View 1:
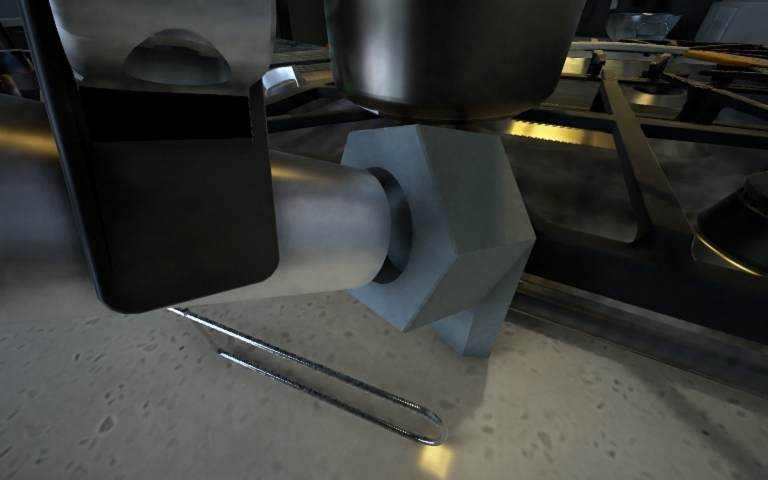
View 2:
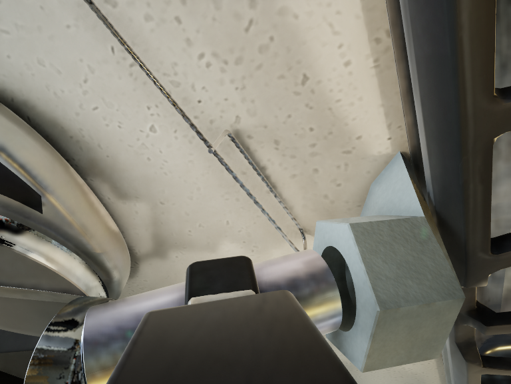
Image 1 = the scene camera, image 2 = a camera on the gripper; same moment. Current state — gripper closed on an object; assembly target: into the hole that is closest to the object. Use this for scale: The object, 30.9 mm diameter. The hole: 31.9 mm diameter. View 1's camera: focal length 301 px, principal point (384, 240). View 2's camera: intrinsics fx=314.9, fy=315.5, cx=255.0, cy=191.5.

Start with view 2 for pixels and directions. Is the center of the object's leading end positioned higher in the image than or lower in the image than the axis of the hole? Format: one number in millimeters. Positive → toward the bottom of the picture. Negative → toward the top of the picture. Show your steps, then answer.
Leading end at (319, 288), hole at (335, 287)
Gap along the axis ≈ 6.7 mm
Pushed straight in, it lands at (335, 286)
Its miss has a component of 0.8 px toward the top of the picture
Scale that way ≈ 2.72 px/mm
Offset = 0.8 / 2.72 = 0.3 mm
=> -0.3
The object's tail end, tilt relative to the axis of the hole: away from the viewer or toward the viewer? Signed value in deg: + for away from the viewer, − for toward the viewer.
-4
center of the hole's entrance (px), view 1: (373, 226)
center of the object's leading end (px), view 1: (351, 228)
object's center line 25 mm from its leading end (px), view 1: (252, 223)
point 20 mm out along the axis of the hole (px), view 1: (303, 234)
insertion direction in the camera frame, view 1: [0.81, -0.12, 0.58]
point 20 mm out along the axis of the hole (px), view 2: (286, 293)
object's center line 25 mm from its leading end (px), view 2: (258, 307)
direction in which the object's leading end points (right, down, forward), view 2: [0.94, -0.18, 0.29]
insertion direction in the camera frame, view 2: [0.98, -0.07, 0.19]
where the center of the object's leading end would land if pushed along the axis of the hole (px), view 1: (373, 226)
